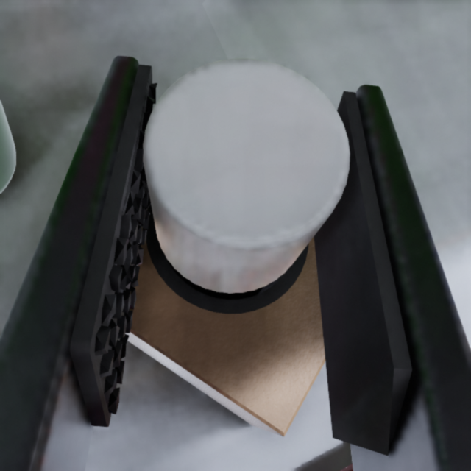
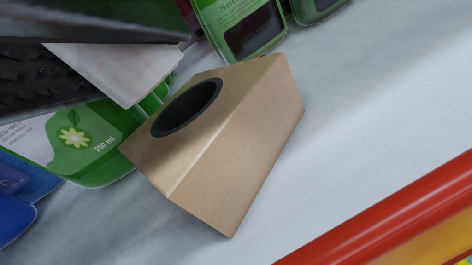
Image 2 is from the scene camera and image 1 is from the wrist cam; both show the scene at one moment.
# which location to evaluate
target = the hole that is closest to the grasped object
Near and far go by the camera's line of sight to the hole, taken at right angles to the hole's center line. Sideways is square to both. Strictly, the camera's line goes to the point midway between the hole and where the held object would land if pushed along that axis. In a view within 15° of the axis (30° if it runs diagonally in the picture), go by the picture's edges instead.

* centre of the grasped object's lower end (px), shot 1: (231, 220)
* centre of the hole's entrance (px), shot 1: (229, 230)
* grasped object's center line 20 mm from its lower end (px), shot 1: (239, 182)
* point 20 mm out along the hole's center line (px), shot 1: (249, 201)
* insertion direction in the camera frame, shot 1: [-0.20, 0.27, 0.94]
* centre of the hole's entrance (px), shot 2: (185, 104)
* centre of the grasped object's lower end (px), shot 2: (157, 83)
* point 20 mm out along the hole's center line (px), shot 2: (151, 64)
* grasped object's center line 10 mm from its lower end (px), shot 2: (134, 62)
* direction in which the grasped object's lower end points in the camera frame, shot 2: [0.59, 0.63, 0.50]
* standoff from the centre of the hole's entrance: 14 mm
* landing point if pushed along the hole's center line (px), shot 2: (180, 109)
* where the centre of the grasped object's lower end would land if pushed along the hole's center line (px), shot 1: (219, 237)

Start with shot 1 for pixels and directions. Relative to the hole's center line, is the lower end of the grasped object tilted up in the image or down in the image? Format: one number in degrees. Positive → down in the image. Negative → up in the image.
0

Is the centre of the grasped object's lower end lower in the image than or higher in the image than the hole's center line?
lower

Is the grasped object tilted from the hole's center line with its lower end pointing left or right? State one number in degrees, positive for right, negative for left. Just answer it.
7

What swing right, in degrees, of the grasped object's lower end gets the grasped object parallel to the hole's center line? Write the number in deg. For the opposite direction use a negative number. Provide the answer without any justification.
-7

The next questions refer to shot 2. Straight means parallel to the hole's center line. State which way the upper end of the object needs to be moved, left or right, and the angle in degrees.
Right, 5 degrees
